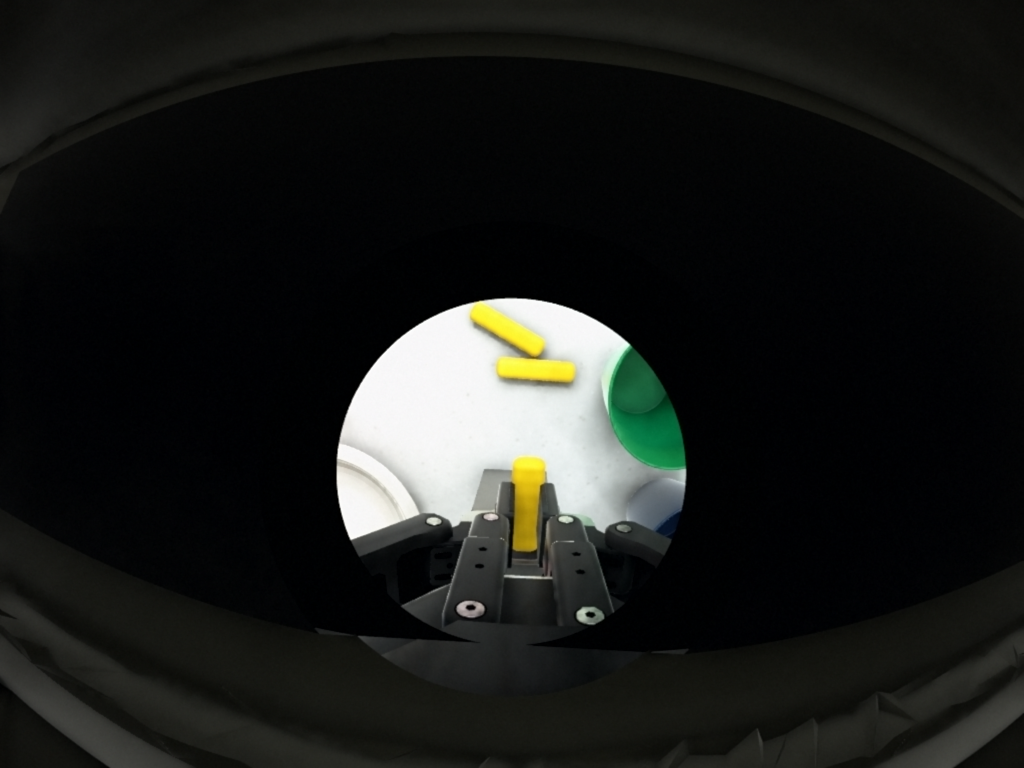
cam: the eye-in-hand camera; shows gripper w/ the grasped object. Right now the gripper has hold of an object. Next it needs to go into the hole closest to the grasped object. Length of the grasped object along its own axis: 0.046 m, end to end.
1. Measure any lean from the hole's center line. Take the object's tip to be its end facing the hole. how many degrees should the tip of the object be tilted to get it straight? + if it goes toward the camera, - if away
+8°
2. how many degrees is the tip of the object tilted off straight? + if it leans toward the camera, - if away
-8°
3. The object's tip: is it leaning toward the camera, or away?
away
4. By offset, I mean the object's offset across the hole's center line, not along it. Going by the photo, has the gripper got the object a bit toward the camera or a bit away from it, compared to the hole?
A bit toward the camera, 1.6 mm.
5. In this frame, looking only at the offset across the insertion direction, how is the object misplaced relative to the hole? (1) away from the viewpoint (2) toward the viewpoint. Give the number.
2
